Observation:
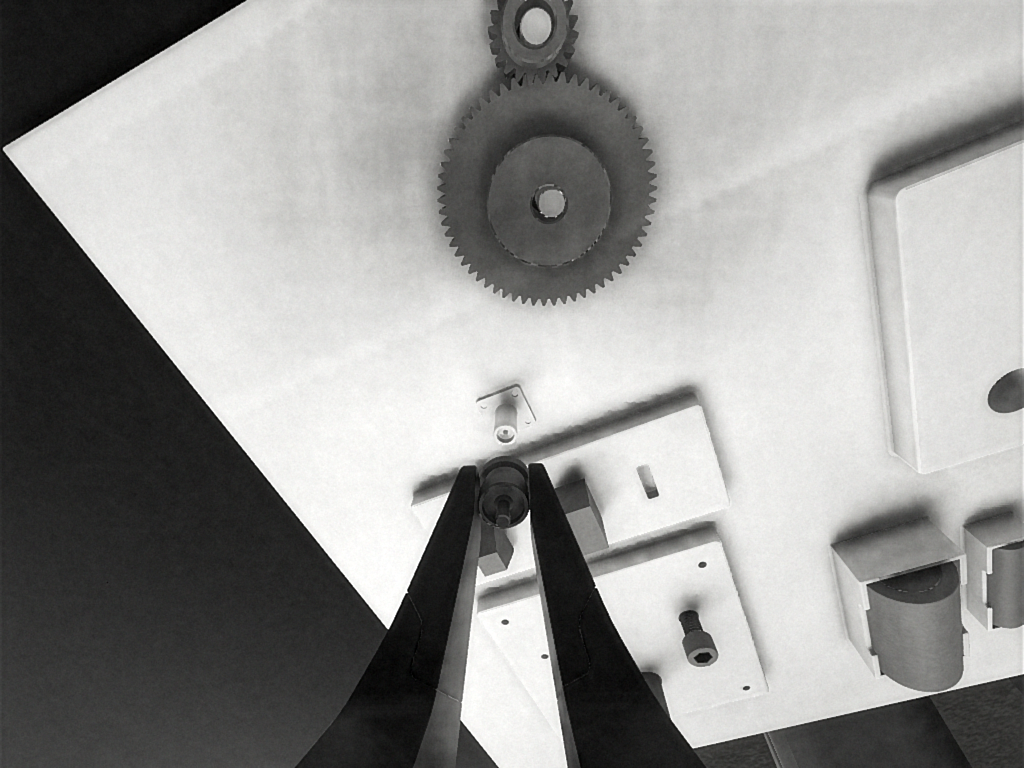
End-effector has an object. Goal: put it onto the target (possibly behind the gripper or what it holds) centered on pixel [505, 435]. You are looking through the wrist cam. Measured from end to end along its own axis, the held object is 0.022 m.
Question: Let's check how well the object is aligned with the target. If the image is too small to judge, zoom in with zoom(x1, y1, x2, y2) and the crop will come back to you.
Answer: zoom(400, 350, 650, 600)
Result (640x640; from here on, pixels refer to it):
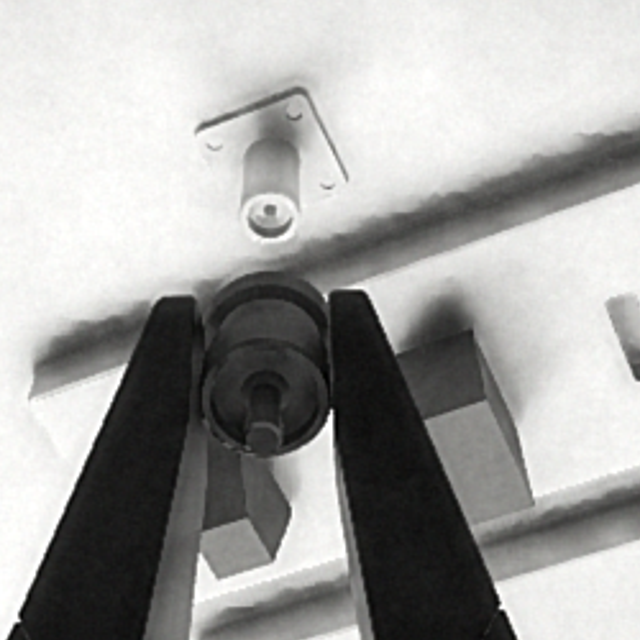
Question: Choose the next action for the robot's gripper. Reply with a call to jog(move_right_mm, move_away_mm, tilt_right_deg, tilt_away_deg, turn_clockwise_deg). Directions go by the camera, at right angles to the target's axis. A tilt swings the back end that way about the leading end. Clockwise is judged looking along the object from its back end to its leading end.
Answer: jog(-0.4, 3.9, 1, 9, 0)
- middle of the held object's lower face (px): (269, 329)
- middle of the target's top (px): (269, 218)
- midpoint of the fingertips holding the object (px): (253, 312)
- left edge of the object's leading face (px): (204, 326)
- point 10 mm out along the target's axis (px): (268, 260)
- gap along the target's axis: 29.2 mm
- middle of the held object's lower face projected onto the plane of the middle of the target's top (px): (273, 193)
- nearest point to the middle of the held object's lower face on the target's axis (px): (265, 357)
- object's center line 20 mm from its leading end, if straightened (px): (266, 455)
